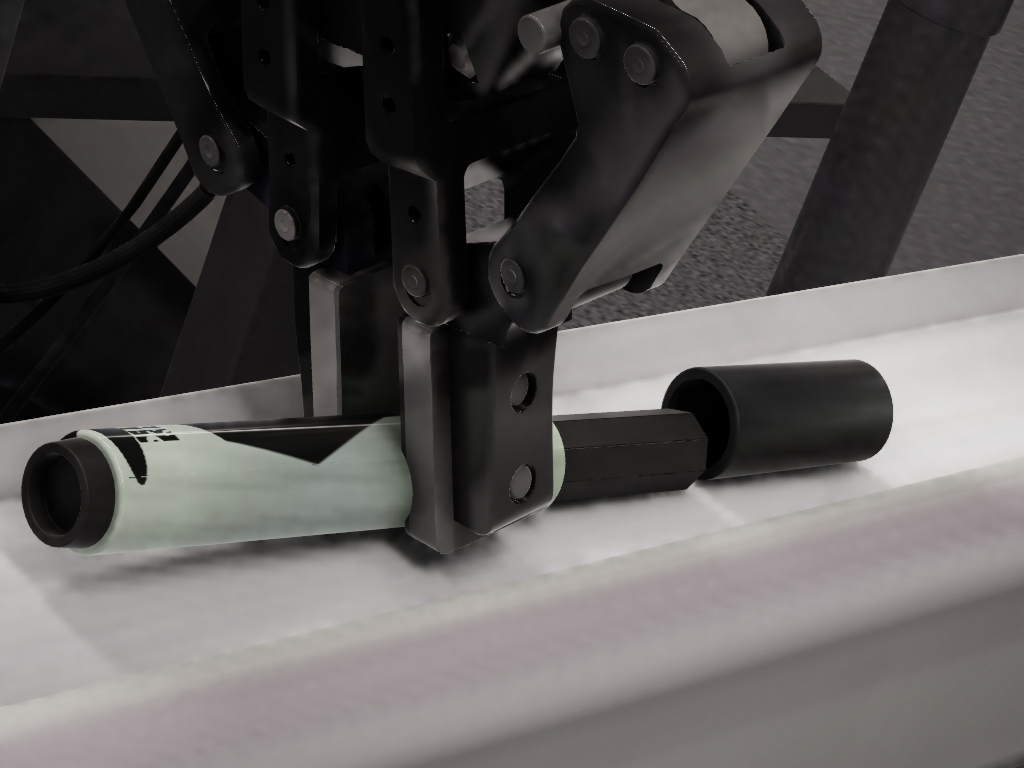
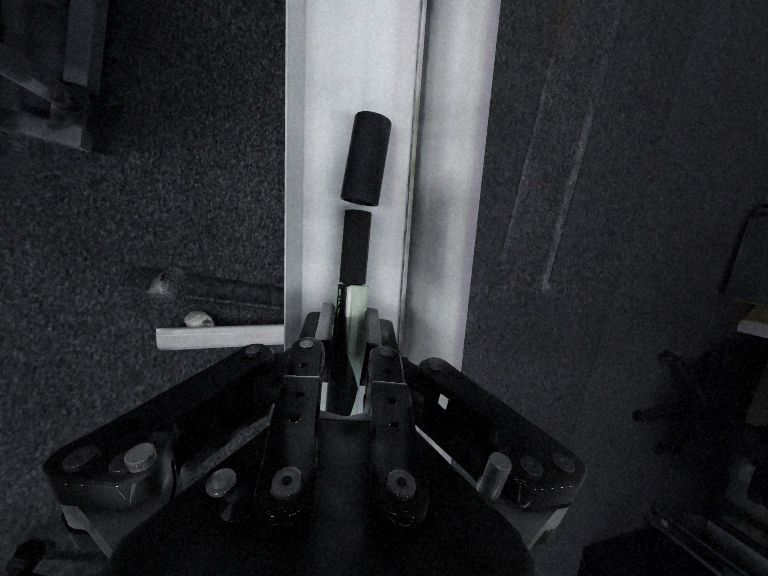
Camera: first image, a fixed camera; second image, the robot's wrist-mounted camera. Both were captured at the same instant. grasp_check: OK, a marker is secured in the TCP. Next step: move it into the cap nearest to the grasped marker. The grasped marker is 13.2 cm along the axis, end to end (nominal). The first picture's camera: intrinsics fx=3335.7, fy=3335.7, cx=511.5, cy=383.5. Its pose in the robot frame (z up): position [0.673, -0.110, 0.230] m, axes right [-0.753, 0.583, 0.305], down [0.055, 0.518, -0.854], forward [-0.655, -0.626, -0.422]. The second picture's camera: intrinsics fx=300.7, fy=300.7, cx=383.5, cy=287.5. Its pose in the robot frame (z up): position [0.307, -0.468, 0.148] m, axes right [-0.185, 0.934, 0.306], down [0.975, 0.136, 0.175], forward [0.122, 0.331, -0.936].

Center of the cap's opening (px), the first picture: (697, 423)
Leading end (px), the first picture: (677, 449)
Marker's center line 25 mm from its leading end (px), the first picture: (575, 456)
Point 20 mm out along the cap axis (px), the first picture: (609, 431)
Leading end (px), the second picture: (358, 211)
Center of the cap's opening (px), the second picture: (359, 202)
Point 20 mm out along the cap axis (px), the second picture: (352, 242)
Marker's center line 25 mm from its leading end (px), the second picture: (354, 261)
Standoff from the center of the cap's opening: 4 mm
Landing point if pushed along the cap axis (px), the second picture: (360, 203)
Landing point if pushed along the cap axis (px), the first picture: (695, 447)
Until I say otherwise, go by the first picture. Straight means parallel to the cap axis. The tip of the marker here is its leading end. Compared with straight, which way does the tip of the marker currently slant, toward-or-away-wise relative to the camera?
Away from the camera
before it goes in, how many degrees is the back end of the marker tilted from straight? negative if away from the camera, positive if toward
+5.8°
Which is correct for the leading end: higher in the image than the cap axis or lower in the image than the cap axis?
Lower
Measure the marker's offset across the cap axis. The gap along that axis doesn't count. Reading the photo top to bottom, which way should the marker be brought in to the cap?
Toward the top
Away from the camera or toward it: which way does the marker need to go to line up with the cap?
toward
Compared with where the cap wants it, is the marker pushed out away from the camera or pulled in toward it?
Pushed out
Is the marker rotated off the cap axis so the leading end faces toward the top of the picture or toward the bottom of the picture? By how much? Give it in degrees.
0.8 deg down
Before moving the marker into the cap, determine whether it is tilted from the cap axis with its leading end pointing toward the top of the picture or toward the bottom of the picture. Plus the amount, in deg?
0.8 deg down
